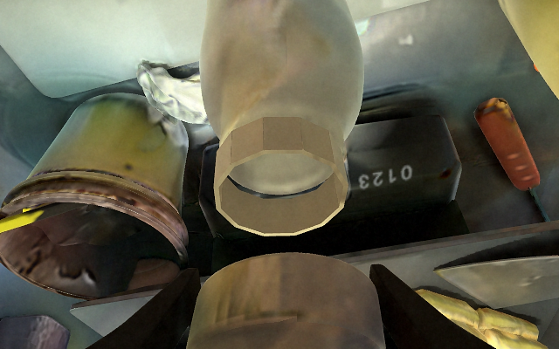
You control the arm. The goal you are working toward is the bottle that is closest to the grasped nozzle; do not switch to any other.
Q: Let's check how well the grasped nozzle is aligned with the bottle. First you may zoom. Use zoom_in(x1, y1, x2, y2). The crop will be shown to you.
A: zoom_in(160, 39, 470, 349)
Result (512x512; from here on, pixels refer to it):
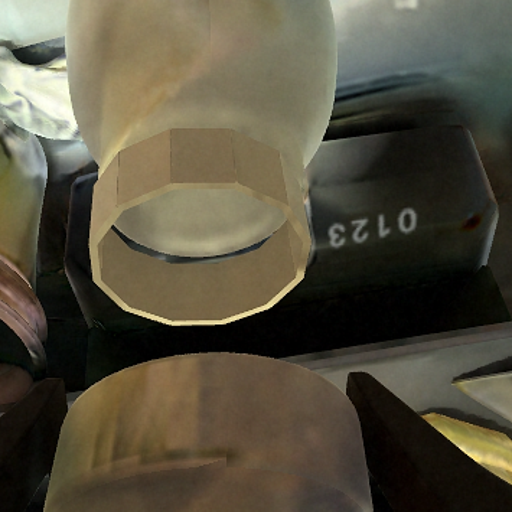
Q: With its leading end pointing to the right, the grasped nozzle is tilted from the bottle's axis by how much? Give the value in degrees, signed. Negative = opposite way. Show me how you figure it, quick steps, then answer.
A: Leading end at [209, 432]
10 mm back along its center line: [211, 495]
If it were straight, that would be at [213, 498]
The difference has a component of 1.5 px to the left
At about 7.13 px/mm, that's 1.5 / 7.13 = 0.2 mm
Its rear end leans asin(0.2 / 10) = 1° that way, so its leading end points to the right
Final answer: 1
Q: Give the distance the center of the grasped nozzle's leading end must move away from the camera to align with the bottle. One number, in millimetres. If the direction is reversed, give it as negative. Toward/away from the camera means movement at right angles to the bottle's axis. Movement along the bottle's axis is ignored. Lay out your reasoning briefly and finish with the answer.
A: Leading end at [209, 432], bottle at [199, 261]
Gap along the axis ≈ 30.3 mm
Pushed straight on, it lands at [200, 275]
Its miss has a component of 14.0 px further from the camera
Scale that way ≈ 3.6 px/mm
Offset = 14.0 / 3.6 = 3.9 mm
Final answer: -3.9
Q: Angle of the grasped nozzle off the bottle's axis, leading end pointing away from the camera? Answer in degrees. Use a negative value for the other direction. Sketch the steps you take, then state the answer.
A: Leading end at [209, 432]
10 mm back along its center line: [211, 495]
If it were straight, that would be at [213, 498]
The difference has a component of 2.7 px nearer to the camera
At about 2.9 px/mm, that's 2.7 / 2.9 = 0.9 mm
Its rear end leans asin(0.9 / 10) = 5° that way, so its leading end points further from the camera
Final answer: 5
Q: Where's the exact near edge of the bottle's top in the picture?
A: [195, 181]
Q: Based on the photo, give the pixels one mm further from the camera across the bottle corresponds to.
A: 3.7
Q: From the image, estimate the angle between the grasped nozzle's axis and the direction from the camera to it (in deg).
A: 58°
